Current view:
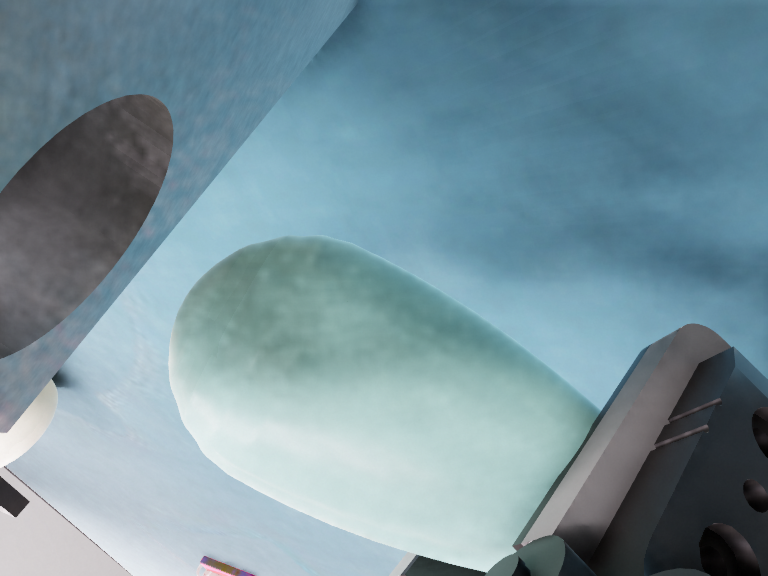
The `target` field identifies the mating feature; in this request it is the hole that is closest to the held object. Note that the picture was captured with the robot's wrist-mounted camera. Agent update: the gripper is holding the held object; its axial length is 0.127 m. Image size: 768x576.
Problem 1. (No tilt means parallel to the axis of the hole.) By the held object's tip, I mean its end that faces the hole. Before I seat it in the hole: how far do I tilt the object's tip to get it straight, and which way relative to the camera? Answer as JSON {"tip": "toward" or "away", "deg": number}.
{"tip": "away", "deg": 4}
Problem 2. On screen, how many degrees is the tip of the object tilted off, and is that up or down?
6°, down
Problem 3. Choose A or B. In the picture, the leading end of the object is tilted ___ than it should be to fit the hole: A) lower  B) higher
A
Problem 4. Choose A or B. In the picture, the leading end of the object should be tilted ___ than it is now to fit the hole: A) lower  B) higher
B
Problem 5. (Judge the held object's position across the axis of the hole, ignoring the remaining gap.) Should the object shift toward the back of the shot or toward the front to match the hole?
Toward the front
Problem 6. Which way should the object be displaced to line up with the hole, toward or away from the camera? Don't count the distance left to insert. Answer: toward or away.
toward
